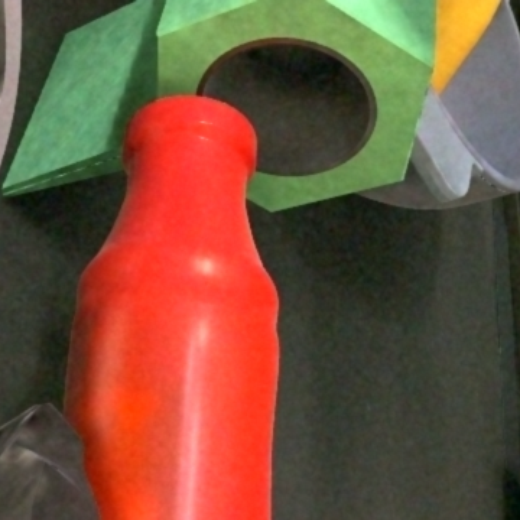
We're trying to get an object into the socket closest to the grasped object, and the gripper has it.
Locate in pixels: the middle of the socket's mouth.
[284, 111]

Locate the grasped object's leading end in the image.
[190, 134]

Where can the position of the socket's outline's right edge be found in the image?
[367, 128]

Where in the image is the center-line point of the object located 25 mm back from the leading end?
[179, 268]

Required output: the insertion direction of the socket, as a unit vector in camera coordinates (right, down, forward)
[0.21, -0.76, 0.62]

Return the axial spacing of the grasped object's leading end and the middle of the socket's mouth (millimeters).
8.8

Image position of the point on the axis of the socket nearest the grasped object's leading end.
[278, 148]

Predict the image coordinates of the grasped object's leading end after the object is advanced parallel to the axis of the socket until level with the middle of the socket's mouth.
[199, 99]

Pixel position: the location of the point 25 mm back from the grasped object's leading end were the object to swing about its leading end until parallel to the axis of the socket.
[160, 251]

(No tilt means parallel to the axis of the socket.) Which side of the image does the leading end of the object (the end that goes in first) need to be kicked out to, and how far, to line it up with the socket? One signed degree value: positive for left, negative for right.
-7°

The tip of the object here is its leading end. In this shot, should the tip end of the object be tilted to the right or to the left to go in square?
It should be tilted to the right.

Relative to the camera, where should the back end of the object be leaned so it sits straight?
Toward the camera

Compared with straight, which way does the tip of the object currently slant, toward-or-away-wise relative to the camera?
Toward the camera

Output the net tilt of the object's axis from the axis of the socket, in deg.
11
